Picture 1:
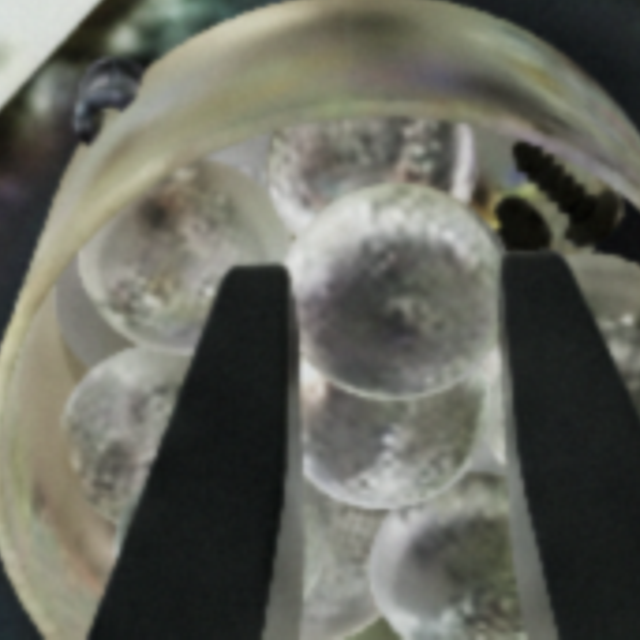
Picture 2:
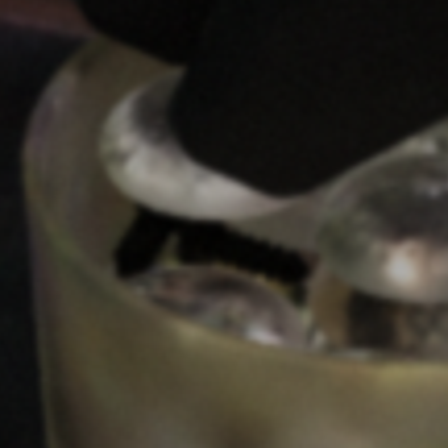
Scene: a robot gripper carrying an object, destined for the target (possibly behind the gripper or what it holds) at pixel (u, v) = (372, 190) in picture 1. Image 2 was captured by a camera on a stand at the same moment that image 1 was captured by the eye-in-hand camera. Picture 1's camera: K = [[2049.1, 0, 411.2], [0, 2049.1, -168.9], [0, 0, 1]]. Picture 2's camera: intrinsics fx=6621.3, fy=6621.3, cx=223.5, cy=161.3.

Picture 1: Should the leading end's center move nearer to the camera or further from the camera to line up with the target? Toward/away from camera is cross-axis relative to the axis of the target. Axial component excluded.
Nearer
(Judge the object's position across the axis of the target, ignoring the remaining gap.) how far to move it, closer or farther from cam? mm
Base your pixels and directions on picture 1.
closer, 2 mm
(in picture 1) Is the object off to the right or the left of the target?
It's off to the right.
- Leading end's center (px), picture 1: (396, 285)
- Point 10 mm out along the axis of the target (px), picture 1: (378, 257)
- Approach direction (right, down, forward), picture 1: [-0.05, -0.29, 0.95]
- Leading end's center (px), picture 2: (216, 158)
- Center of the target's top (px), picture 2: (196, 303)
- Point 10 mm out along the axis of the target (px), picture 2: (198, 179)
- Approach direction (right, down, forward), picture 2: [-0.01, 0.85, 0.53]
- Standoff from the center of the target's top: 11 mm
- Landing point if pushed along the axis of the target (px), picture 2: (214, 289)
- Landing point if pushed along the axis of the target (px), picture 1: (389, 211)
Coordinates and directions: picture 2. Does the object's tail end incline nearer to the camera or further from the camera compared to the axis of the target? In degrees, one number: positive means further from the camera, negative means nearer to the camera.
-1
